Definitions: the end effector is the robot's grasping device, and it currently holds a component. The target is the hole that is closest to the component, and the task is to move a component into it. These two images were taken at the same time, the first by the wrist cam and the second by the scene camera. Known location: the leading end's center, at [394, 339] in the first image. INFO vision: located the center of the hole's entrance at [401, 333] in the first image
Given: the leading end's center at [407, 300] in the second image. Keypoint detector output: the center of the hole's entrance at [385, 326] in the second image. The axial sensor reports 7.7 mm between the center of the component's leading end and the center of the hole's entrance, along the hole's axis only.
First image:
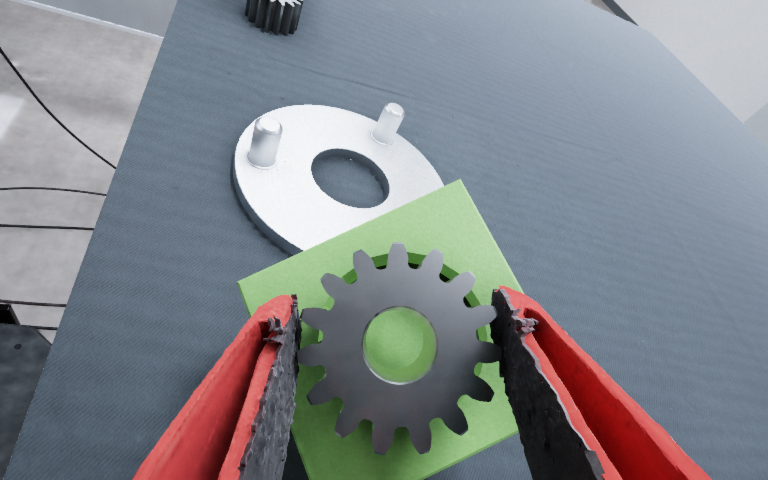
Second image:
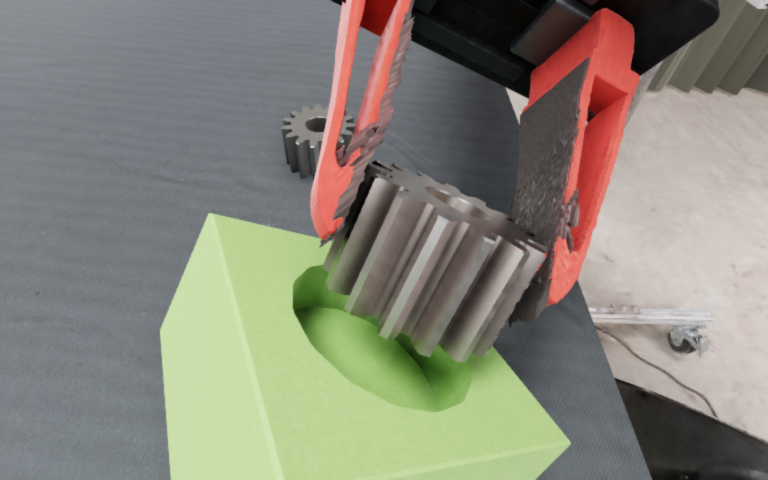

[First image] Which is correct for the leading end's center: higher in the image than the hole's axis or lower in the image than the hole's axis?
lower

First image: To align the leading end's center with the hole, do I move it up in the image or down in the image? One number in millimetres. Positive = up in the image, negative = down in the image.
+1.8

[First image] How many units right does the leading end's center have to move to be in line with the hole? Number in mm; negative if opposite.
+1.6

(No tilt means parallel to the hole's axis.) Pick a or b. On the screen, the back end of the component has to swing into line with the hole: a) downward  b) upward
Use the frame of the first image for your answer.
b

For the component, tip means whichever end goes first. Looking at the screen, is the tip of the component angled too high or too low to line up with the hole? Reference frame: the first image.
Too high

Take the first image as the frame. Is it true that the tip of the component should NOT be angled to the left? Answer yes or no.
yes

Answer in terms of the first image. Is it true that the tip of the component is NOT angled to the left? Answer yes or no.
no

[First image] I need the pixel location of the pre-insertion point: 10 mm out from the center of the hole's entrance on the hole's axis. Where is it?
[400, 331]

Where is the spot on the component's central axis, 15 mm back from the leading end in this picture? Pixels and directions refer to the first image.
[397, 341]

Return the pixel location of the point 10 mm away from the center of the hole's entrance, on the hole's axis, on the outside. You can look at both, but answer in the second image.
[407, 294]

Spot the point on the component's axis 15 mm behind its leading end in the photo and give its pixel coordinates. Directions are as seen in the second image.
[435, 245]

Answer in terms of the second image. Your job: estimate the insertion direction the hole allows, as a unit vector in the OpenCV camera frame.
[-0.49, 0.80, 0.35]

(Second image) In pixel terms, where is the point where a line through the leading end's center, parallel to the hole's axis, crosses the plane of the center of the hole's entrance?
[391, 324]

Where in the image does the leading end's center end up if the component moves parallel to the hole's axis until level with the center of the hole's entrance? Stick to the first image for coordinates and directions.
[395, 340]
